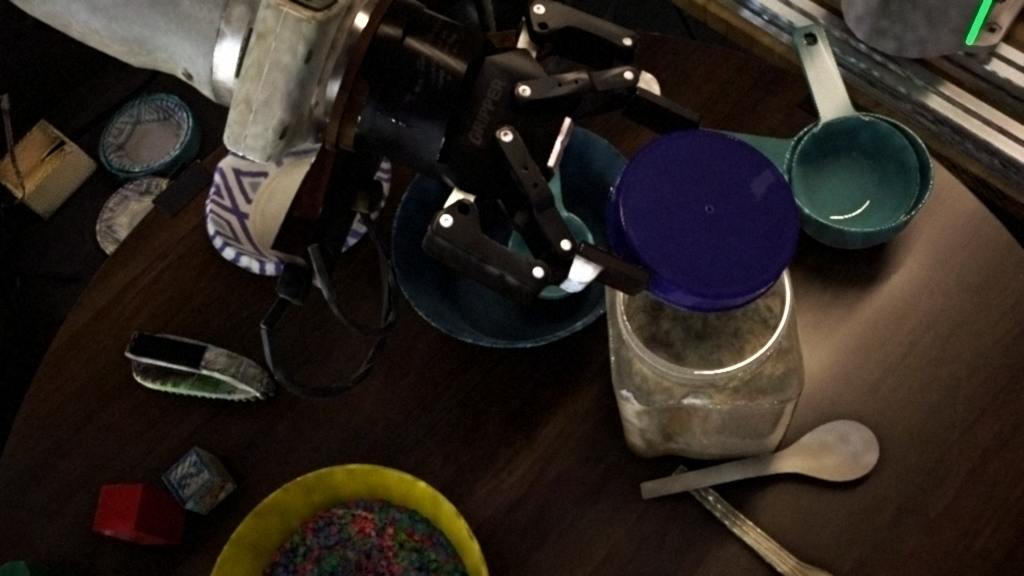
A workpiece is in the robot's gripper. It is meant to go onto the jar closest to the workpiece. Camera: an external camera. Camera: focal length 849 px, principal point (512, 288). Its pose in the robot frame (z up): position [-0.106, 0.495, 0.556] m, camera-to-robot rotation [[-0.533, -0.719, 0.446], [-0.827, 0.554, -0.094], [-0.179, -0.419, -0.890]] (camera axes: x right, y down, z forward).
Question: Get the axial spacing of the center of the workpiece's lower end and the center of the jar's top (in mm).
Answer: 21.1 mm
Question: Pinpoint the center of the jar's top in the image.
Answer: (702, 292)
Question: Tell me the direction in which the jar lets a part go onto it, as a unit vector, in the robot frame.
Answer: [0.00, 0.00, -1.00]
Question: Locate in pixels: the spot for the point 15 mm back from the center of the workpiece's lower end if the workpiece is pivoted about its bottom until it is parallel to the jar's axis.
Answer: (699, 209)
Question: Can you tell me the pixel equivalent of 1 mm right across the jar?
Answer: 2.0
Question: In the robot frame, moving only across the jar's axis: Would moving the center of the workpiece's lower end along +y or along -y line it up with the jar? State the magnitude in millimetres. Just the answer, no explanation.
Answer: +y, 15.6 mm
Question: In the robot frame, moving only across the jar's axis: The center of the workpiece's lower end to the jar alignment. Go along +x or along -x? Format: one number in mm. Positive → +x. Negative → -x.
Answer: -23.3
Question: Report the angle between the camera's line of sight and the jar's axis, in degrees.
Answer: 24°
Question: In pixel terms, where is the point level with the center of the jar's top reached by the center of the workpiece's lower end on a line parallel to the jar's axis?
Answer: (698, 243)
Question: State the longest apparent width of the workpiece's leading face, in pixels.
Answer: 190 px
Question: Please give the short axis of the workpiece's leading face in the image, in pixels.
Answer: 163 px
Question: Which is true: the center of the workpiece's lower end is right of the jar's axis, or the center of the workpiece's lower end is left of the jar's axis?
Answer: left
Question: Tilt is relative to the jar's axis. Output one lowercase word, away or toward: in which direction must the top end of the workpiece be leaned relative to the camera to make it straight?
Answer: away
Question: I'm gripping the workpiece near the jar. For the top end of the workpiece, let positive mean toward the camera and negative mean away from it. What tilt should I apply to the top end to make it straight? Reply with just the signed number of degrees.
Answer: -2
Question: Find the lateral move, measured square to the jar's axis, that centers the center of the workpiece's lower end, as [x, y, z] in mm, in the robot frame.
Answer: [-23.3, 15.6, 0.0]
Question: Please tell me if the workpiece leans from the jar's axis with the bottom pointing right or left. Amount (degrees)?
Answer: left, 17°
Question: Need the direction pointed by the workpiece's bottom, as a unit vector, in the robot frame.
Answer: [0.22, 0.19, -0.96]
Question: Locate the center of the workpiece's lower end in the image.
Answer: (698, 224)
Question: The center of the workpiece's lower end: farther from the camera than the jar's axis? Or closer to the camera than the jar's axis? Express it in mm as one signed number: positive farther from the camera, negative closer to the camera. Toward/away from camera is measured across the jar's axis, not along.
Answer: 27.9
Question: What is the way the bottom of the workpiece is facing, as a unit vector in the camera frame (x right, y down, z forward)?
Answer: [-0.10, 0.35, 0.93]
